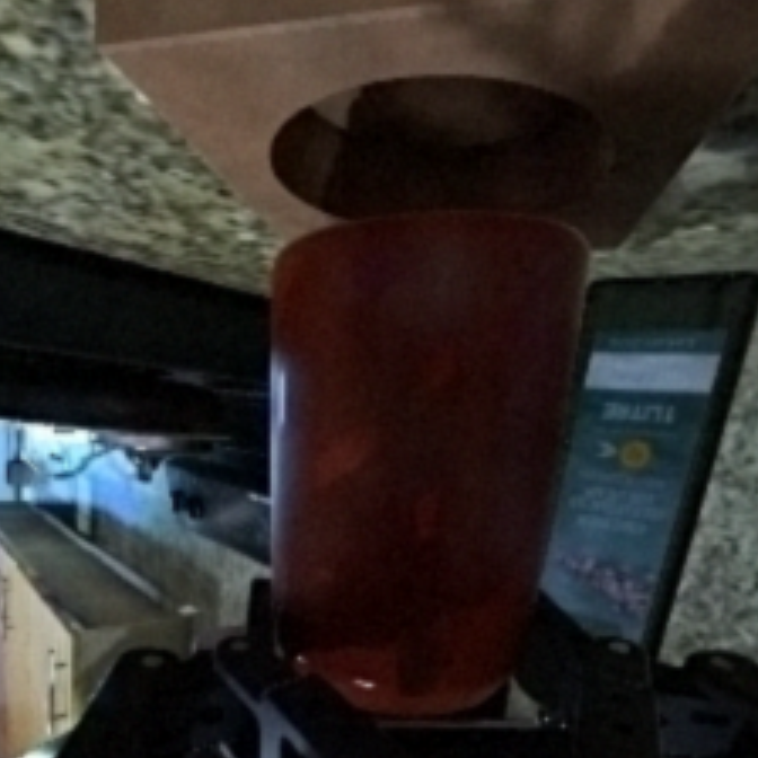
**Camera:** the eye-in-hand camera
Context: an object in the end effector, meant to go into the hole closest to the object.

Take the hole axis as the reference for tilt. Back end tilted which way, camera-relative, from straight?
Away from the camera.
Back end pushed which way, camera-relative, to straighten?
Toward the camera.
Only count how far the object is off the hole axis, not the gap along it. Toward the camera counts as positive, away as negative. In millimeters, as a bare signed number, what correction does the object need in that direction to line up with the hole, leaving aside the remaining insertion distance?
3.2
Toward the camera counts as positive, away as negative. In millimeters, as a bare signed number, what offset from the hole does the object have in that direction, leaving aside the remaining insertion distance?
-3.2
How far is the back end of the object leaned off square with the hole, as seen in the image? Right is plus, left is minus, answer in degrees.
4°
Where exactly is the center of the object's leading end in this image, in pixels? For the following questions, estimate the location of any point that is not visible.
x=423, y=250
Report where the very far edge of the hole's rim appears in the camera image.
x=422, y=231
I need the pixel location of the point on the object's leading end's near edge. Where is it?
x=431, y=206
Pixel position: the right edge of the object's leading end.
x=579, y=244
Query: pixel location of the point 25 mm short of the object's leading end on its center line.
x=414, y=361
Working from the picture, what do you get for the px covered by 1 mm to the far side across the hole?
2.0
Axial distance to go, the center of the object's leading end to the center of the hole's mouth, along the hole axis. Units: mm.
14.4 mm
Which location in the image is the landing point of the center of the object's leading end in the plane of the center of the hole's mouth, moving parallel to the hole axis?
x=433, y=181
